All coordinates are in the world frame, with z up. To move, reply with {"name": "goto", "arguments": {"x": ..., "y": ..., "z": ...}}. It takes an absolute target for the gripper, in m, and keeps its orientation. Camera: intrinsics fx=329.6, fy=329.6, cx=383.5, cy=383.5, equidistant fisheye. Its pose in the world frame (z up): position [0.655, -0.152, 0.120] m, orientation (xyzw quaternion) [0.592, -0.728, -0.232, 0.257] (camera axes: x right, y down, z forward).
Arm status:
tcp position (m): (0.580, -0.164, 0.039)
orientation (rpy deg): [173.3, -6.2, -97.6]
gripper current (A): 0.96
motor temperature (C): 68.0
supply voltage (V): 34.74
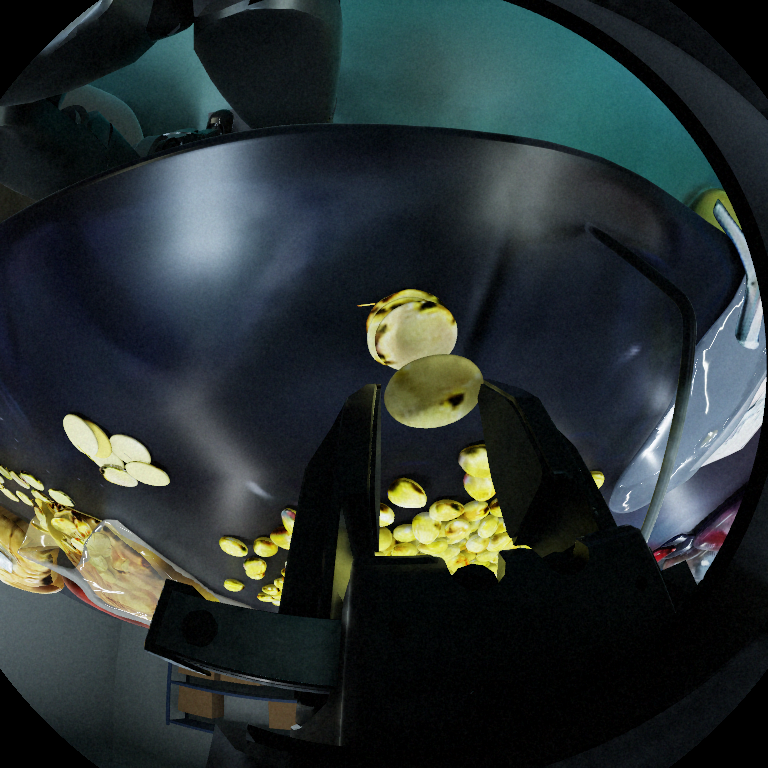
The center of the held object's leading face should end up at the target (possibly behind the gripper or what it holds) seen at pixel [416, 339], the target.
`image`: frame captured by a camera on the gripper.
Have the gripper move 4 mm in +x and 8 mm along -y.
{"name": "goto", "arguments": {"x": 0.584, "y": -0.172, "z": 0.039}}

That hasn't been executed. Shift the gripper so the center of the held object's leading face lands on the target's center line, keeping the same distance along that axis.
{"name": "goto", "arguments": {"x": 0.580, "y": -0.164, "z": 0.039}}
